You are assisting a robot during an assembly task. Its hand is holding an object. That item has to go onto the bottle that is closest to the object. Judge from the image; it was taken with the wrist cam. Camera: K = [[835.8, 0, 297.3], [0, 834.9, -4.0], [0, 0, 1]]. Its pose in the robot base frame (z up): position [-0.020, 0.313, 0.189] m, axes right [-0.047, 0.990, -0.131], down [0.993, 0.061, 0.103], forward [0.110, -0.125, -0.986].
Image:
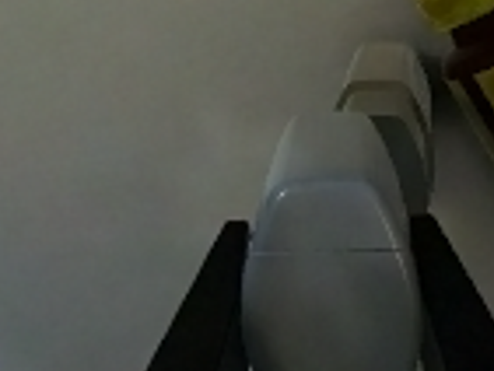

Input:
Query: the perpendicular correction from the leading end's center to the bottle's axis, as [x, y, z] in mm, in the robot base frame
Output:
[2.4, 8.3, 0.0]
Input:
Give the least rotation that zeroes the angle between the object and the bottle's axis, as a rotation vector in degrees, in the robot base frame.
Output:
[5, 1, 0]
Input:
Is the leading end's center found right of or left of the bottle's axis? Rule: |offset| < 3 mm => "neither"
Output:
left
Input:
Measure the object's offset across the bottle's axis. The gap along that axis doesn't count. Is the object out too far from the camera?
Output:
No
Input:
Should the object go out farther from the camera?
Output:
Yes
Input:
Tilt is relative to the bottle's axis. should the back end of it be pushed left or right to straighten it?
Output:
left
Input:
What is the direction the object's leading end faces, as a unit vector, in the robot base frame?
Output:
[0.01, -0.08, -1.00]
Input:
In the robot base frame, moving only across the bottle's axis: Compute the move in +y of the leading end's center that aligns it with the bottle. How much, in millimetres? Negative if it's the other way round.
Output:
8.3
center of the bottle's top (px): (375, 199)
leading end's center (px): (334, 216)
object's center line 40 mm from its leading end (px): (332, 302)
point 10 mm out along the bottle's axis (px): (374, 214)
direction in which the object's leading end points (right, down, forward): [0.05, -0.10, 0.99]
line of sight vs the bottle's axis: 20°
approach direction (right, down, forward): [0.13, -0.10, 0.99]
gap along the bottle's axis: 19.5 mm
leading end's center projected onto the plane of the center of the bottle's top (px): (341, 186)
